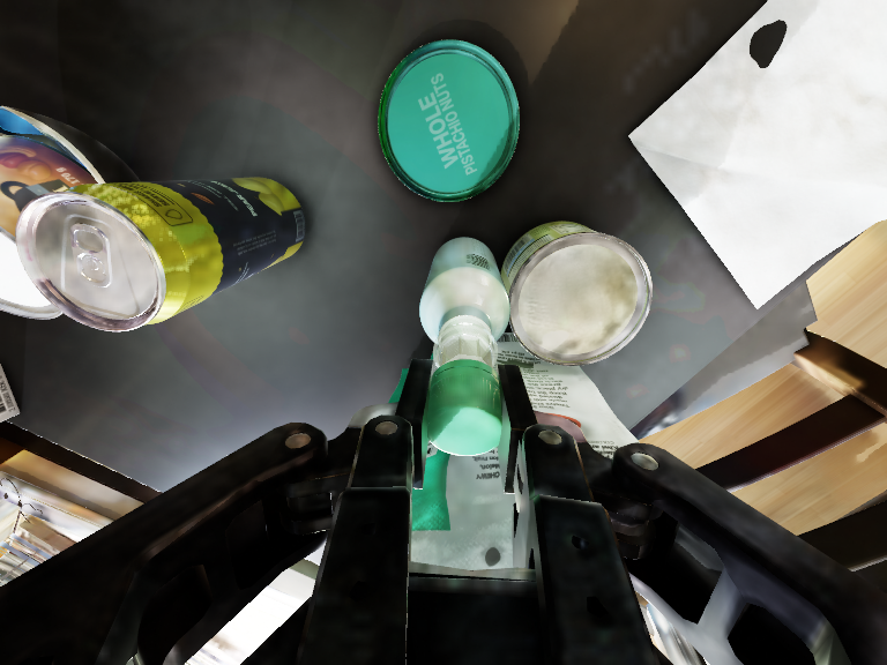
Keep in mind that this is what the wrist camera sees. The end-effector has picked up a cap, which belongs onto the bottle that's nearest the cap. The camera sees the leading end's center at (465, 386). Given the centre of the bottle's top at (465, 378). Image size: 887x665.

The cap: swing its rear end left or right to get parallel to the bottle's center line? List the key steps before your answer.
Leading end at (465, 386)
10 mm back along its center line: (465, 408)
If it were straight, that would be at (466, 403)
The difference has a component of 1.1 px left
At about 3.15 px/mm, that's 1.1 / 3.15 = 0.3 mm
Its rear end leans asin(0.3 / 10) = 2° that way, so its leading end points right
So: Right

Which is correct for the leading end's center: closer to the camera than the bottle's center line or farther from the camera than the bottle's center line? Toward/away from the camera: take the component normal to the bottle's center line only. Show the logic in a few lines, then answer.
Leading end at (465, 386), bottle at (465, 378)
Gap along the axis ≈ 7.7 mm
Pushed straight on, it lands at (465, 374)
Its miss has a component of 3.9 px closer to the camera
Scale that way ≈ 2.39 px/mm
Offset = 3.9 / 2.39 = 1.6 mm
So: Closer

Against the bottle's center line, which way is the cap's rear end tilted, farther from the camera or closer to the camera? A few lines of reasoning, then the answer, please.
Leading end at (465, 386)
10 mm back along its center line: (465, 408)
If it were straight, that would be at (466, 403)
The difference has a component of 5.7 px farther from the camera
At about 2.62 px/mm, that's 5.7 / 2.62 = 2.2 mm
Its rear end leans asin(2.2 / 10) = 13° that way, so its leading end points closer to the camera
So: Farther

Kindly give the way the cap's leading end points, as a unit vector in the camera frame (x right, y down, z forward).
[0.07, -0.60, 0.80]

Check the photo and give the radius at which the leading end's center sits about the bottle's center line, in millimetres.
1.6 mm
